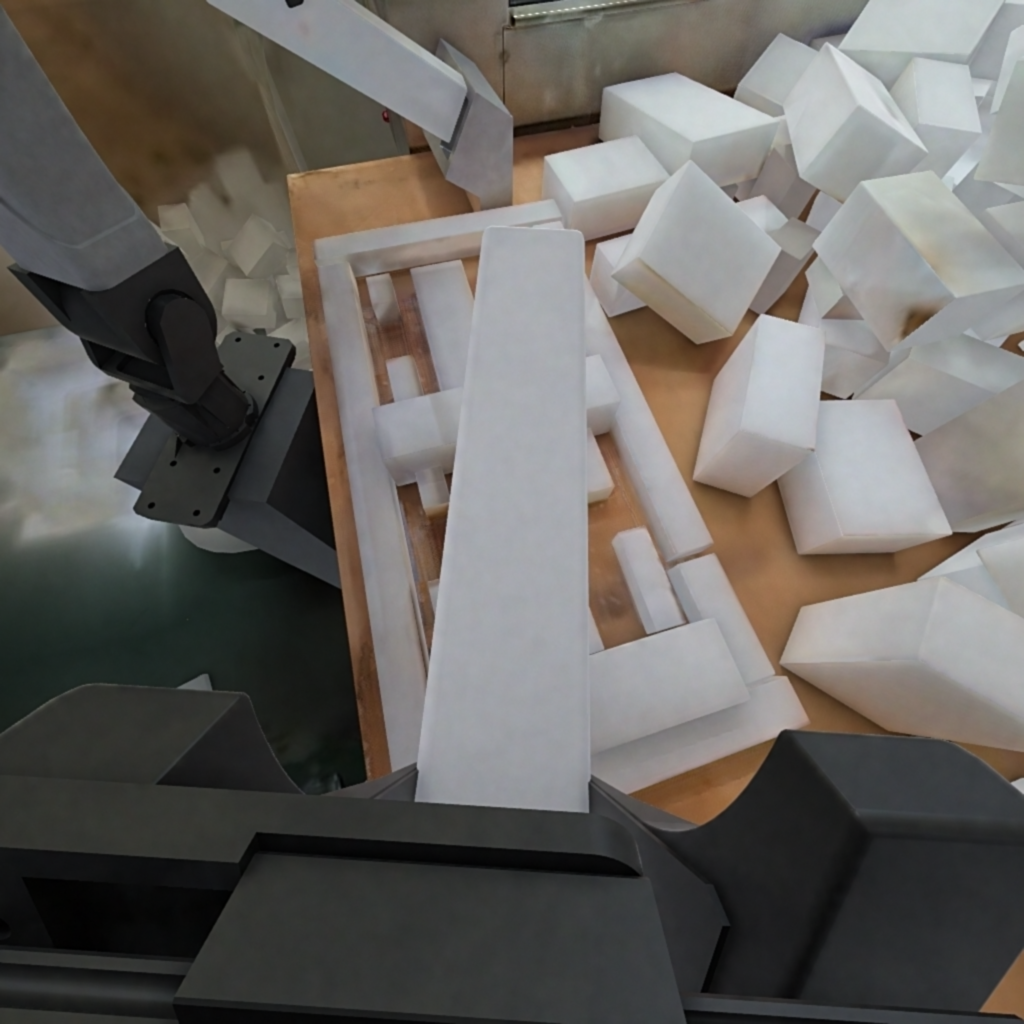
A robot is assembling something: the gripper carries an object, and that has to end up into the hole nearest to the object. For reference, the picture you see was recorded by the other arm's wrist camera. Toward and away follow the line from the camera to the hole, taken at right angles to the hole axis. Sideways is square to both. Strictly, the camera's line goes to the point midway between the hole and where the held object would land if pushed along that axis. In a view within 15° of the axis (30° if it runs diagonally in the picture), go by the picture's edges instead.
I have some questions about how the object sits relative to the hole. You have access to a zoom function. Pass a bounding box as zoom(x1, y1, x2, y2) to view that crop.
zoom(200, 0, 510, 310)
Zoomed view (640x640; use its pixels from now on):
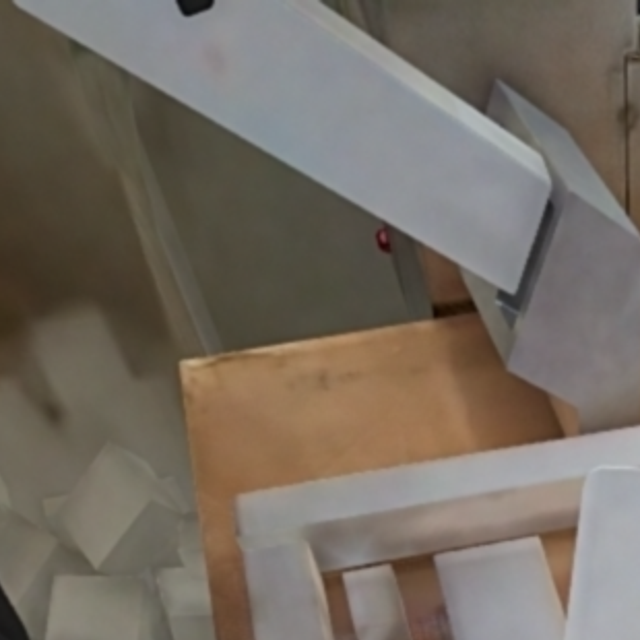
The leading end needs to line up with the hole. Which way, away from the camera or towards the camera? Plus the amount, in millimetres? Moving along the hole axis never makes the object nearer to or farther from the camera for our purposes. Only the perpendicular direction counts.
Can't tell exactly from this view: probably between 1 mm towards and 10 mm away. A closer look or another angle would help.
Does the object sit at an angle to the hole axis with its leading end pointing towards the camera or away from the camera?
Towards
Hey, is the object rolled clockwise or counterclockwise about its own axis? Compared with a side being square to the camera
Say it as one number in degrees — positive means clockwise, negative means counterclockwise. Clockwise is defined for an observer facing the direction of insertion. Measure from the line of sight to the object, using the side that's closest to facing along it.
15
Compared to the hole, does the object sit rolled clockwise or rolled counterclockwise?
Clockwise
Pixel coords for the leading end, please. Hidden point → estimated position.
[528, 228]
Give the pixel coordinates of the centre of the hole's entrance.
[523, 257]
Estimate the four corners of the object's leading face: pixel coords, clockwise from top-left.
[543, 156], [553, 185], [515, 297], [506, 267]
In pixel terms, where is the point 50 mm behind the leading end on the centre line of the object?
[423, 162]
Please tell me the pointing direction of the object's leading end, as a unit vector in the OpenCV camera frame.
[0.84, 0.06, 0.54]
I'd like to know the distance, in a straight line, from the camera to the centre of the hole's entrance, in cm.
55.8 cm
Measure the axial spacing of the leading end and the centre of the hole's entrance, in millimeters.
2 mm
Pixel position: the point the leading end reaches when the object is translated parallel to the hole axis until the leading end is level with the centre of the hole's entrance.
[532, 231]
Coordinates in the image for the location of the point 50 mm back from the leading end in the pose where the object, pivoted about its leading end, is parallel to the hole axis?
[426, 162]
